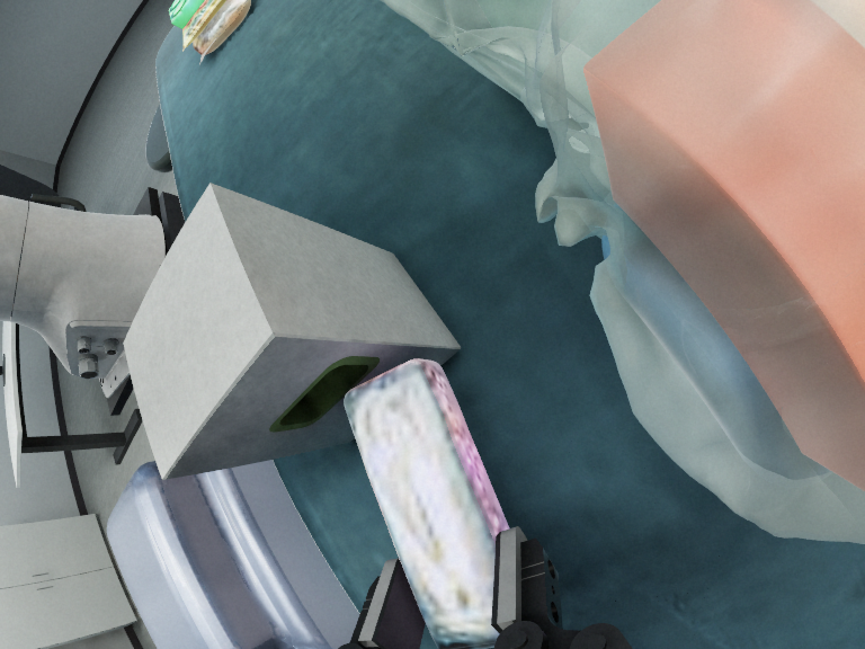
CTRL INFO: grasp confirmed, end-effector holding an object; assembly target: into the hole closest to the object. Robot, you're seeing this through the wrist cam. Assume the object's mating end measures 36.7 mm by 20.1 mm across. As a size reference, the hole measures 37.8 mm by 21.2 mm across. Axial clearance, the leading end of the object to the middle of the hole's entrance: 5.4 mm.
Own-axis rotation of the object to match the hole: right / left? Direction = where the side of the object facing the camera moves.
left

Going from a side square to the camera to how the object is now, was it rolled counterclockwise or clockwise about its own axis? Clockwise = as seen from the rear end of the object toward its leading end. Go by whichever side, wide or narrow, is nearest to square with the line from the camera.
counterclockwise

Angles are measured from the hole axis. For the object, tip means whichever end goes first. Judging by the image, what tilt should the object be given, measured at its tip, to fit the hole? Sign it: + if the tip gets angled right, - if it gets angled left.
-11°

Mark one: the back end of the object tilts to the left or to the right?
left

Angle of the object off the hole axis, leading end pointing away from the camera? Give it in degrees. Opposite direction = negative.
-7

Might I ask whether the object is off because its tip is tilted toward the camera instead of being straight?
Yes
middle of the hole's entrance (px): [323, 396]
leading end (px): [388, 374]
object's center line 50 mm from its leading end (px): [439, 508]
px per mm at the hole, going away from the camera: 1.0
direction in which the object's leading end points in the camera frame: [-0.36, -0.89, 0.28]
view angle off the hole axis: 70 degrees
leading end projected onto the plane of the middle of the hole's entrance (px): [381, 362]
